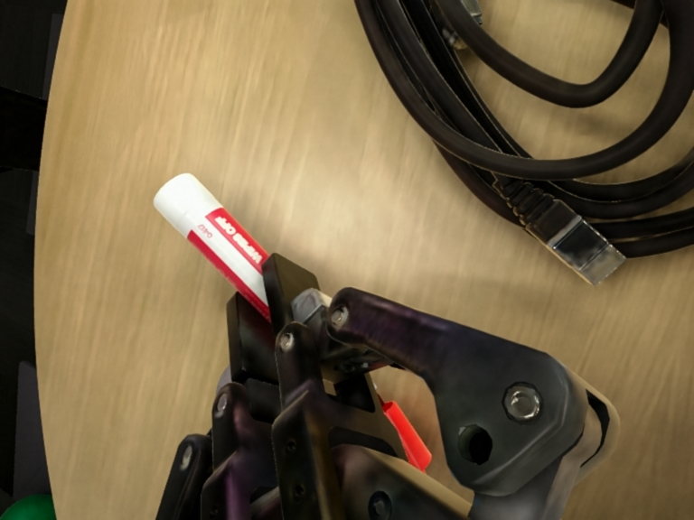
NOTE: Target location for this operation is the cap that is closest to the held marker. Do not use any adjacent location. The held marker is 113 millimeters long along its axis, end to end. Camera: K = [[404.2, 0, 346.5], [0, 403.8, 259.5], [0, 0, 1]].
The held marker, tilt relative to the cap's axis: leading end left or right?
Right

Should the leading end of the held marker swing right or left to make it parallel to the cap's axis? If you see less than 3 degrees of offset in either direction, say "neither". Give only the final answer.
Left

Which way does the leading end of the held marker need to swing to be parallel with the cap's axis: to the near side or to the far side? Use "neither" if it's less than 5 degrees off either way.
Near side

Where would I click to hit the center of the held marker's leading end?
(382, 405)

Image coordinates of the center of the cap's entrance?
(377, 412)

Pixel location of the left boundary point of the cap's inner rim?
(361, 422)

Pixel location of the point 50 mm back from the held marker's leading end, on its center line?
(290, 311)

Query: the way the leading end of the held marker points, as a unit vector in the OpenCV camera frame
[0.70, 0.72, 0.03]

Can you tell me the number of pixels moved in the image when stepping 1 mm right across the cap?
2.7

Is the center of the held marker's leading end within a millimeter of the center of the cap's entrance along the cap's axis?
Yes

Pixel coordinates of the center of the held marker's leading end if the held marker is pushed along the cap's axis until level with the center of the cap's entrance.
(383, 407)

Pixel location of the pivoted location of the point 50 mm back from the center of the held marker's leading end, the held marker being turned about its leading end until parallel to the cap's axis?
(316, 292)
